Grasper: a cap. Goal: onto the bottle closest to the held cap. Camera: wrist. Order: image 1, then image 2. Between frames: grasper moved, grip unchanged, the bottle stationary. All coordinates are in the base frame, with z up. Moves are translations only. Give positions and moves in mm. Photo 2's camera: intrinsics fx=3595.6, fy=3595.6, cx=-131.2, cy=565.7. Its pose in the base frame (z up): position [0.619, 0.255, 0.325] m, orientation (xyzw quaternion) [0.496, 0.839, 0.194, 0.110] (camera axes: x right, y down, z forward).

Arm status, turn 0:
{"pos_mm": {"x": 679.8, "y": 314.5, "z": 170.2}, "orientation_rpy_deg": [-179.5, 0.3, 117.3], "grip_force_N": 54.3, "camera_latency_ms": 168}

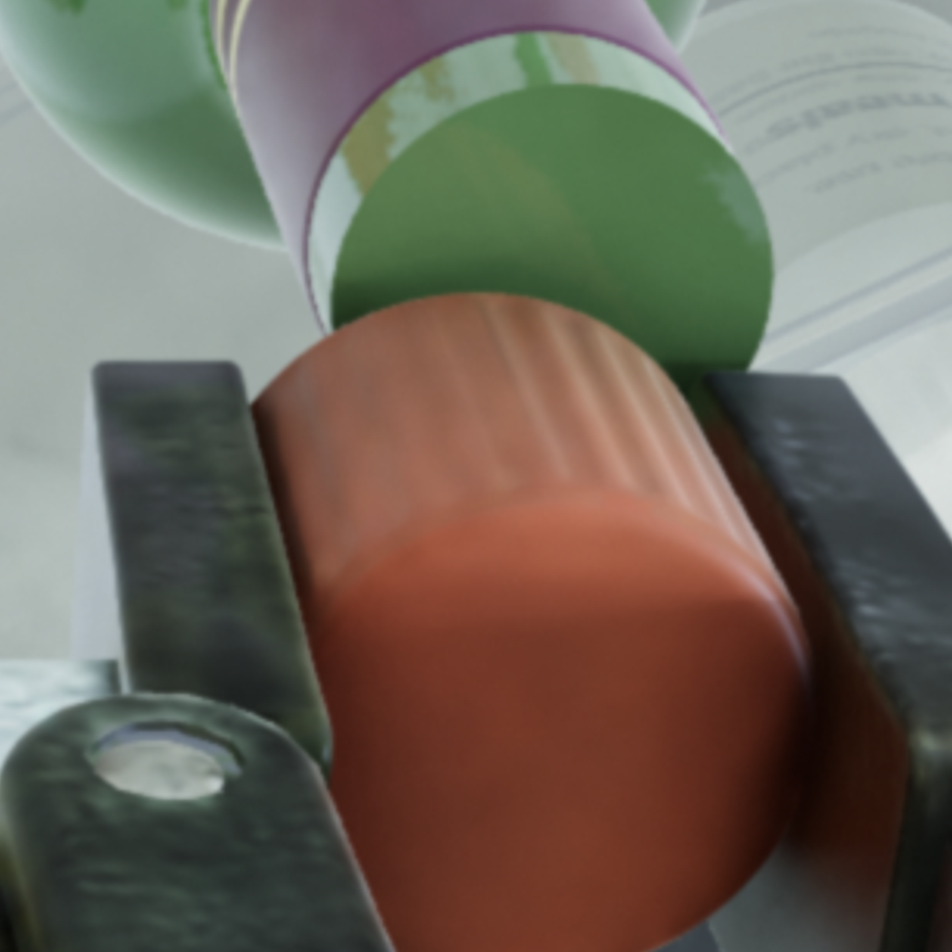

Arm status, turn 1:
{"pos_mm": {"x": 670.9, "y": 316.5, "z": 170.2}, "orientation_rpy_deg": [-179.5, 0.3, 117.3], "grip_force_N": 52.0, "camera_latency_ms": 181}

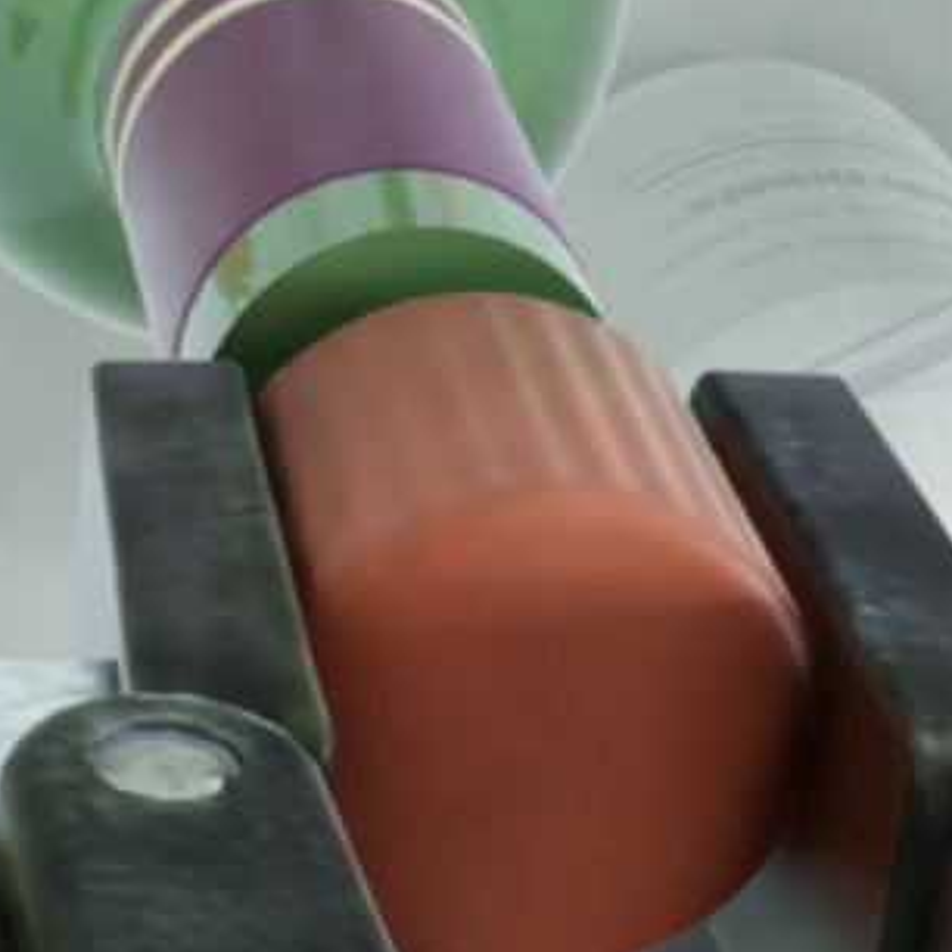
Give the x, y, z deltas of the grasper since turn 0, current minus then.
{"x": -8.9, "y": 2.0, "z": 0.0}
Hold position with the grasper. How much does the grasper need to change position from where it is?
{"x": 0.0, "y": 0.0, "z": 0.0}
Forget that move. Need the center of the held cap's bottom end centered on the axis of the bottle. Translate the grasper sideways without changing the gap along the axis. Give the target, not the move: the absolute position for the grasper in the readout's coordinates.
{"x": 668.6, "y": 313.0, "z": 170.2}
